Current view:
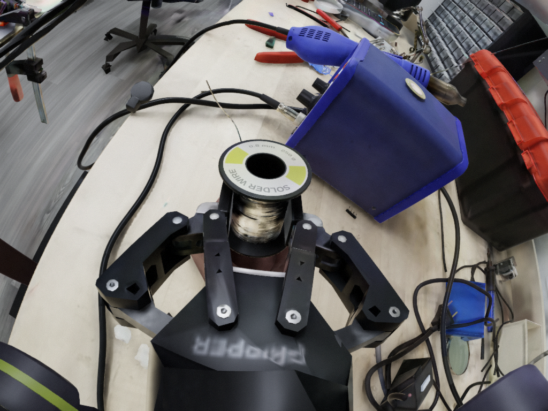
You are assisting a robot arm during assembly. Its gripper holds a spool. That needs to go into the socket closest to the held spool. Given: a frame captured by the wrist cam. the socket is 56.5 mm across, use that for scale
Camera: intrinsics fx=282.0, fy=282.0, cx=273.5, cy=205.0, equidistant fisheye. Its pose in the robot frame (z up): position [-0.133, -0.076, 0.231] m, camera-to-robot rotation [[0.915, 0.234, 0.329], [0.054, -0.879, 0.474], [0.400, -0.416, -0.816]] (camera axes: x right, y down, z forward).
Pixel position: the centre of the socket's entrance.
(256, 236)
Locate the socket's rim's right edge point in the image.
(290, 241)
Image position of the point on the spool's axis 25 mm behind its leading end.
(260, 200)
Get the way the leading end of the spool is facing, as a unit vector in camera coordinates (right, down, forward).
[-0.15, 0.68, 0.71]
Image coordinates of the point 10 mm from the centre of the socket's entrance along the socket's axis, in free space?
(261, 231)
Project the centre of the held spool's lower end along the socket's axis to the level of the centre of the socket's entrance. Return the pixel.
(250, 230)
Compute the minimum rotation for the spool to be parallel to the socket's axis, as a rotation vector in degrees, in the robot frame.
[16, 15, 0]
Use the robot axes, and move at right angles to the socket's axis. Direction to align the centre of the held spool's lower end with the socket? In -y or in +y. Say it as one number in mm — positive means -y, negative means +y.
3.3
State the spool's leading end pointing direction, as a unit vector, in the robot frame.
[0.25, -0.27, -0.93]
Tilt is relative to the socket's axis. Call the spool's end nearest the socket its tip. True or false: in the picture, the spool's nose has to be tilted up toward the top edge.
True
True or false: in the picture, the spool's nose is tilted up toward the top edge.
False
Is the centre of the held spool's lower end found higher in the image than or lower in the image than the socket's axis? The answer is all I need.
Higher
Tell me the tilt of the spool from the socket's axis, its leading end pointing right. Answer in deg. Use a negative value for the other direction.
14
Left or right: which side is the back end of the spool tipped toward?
Left
